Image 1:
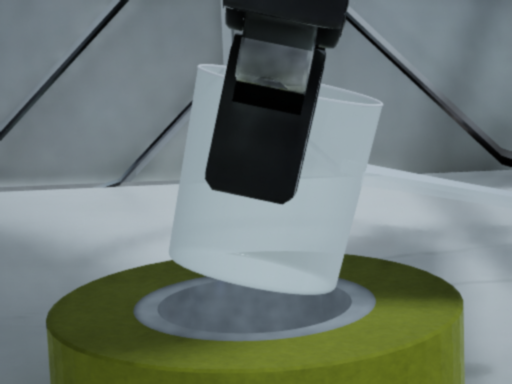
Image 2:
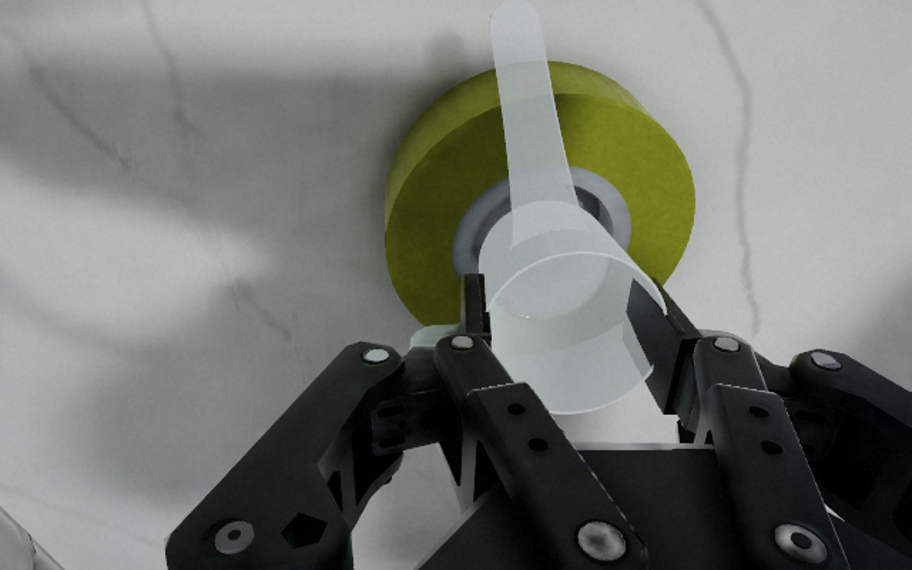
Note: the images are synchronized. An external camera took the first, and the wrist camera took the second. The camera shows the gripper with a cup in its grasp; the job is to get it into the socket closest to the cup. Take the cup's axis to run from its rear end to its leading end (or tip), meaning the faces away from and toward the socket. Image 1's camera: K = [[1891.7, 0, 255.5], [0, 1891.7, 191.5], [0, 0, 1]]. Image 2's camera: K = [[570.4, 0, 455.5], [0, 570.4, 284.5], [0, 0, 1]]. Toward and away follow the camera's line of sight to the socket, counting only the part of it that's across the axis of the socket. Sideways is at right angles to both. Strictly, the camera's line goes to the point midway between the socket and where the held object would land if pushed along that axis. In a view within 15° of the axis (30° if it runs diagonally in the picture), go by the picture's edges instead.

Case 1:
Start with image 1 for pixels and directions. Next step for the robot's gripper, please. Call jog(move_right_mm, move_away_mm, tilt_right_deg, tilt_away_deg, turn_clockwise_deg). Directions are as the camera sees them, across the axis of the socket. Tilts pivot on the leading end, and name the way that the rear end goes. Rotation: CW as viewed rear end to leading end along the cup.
jog(0.4, -1.1, -14, -5, 0)
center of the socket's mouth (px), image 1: (254, 304)
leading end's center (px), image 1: (251, 272)
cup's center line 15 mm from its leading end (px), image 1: (263, 214)
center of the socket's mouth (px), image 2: (541, 247)
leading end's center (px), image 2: (544, 262)
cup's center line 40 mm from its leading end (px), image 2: (567, 322)
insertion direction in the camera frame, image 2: [-0.11, -0.63, 0.77]
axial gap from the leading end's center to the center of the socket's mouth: 8 mm
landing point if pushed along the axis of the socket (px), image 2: (538, 248)
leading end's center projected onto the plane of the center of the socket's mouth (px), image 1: (252, 302)
